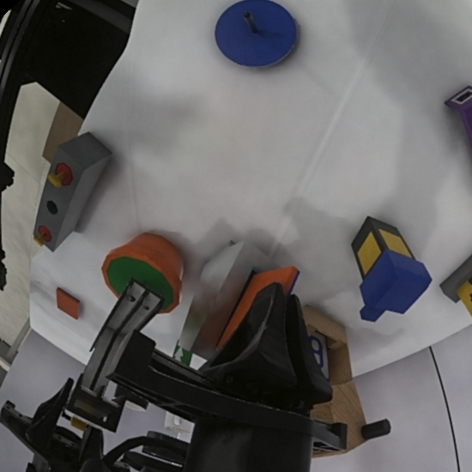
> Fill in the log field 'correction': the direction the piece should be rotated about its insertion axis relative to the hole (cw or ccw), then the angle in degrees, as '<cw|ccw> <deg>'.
ccw 2

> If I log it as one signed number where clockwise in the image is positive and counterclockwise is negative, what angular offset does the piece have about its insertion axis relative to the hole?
2°

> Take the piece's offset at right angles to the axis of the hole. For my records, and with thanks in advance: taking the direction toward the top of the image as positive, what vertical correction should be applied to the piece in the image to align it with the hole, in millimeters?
+2.9 mm

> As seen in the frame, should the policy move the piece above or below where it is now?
Above

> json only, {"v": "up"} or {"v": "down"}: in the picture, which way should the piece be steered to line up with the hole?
{"v": "up"}
